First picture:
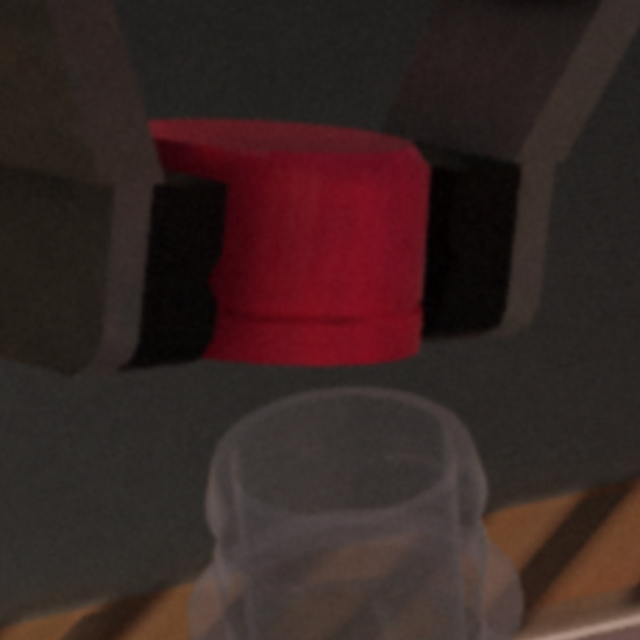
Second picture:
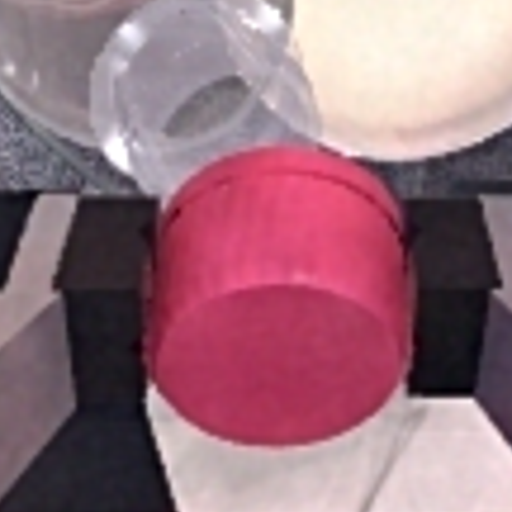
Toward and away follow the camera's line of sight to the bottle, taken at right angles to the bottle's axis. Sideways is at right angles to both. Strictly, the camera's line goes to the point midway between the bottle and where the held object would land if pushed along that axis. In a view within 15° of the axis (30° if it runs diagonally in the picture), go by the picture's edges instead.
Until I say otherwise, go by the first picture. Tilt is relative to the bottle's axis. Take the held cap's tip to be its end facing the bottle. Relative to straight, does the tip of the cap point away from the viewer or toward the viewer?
toward

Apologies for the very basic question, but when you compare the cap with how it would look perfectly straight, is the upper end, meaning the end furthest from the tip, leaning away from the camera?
Yes

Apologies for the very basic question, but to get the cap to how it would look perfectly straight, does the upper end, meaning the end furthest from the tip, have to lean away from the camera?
No

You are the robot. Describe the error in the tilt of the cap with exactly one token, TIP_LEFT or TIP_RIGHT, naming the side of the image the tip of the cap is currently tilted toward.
TIP_LEFT

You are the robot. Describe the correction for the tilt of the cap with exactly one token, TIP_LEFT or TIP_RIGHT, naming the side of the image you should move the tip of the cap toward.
TIP_RIGHT

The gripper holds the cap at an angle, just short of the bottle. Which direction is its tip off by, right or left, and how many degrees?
Left, 9 degrees

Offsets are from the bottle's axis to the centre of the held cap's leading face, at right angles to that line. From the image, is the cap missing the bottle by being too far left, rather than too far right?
Yes

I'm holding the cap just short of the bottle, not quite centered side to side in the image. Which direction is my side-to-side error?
Leftward.

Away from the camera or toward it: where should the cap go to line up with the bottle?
Toward it

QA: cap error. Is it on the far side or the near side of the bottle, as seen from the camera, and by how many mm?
Far side, 4 mm

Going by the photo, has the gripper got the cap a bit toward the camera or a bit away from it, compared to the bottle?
A bit away from the camera, 4 mm.
